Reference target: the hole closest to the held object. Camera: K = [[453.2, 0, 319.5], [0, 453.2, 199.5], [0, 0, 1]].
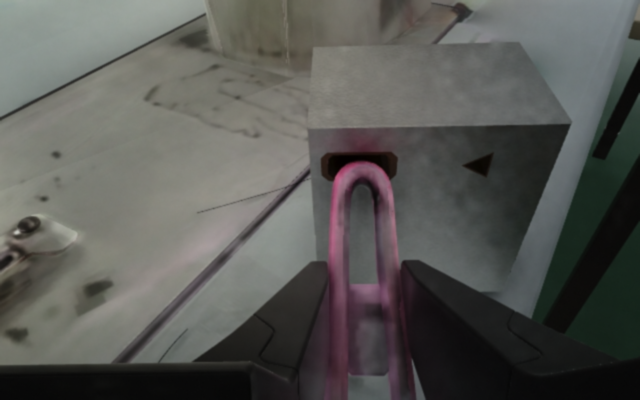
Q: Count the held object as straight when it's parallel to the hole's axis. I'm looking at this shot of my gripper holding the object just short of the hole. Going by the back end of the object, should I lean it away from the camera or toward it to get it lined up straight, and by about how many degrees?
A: Toward the camera, 19°
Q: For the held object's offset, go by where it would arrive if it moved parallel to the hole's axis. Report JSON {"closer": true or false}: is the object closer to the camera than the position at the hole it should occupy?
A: {"closer": true}
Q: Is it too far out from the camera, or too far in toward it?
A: Too far in toward the camera, 1.7 mm.
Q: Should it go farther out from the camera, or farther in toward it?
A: Farther out from the camera, 1.7 mm.
